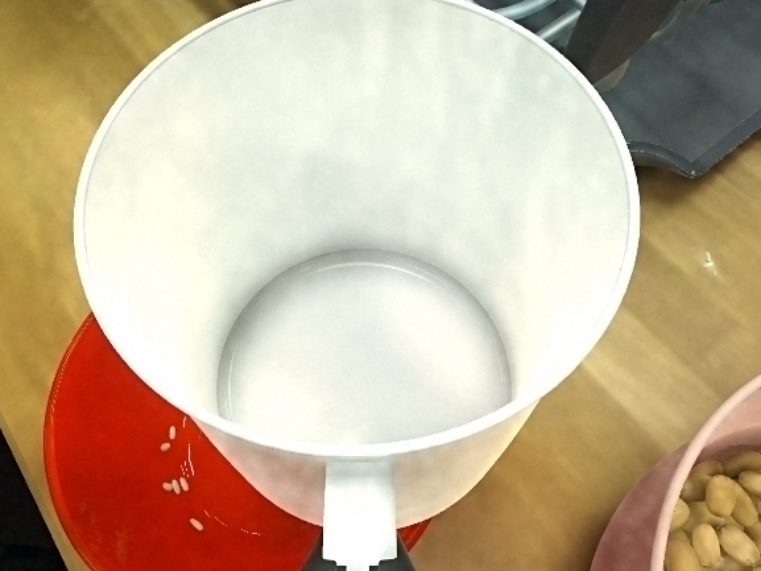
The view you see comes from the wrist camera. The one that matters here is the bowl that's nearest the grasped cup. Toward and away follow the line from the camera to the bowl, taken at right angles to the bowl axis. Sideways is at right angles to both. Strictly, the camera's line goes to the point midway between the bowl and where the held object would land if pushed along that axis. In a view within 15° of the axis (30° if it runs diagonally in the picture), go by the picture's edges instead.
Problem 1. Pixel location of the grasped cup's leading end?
[362, 379]
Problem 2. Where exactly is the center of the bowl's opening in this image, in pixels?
[250, 403]
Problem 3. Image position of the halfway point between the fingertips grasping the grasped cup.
[356, 536]
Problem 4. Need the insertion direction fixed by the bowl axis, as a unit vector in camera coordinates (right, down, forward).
[0.07, 0.49, 0.87]
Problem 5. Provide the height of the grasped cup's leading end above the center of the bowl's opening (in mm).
27
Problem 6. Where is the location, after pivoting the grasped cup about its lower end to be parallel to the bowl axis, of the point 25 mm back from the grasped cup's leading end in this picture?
[358, 337]
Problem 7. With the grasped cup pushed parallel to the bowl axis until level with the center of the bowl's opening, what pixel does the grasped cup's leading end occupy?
[366, 413]
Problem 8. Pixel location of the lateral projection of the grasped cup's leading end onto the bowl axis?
[229, 368]
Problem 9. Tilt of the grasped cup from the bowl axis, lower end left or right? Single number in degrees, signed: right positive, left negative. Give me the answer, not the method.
-1
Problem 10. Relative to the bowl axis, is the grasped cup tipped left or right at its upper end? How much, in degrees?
1° right
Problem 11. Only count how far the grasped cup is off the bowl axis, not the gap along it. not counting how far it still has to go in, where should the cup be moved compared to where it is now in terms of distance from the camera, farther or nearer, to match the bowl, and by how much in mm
farther, 14 mm
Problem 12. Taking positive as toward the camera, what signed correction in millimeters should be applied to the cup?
-14 mm
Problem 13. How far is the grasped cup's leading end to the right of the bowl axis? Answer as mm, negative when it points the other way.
28
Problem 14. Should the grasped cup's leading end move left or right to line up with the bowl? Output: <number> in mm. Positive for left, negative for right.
28
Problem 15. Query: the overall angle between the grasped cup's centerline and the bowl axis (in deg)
1
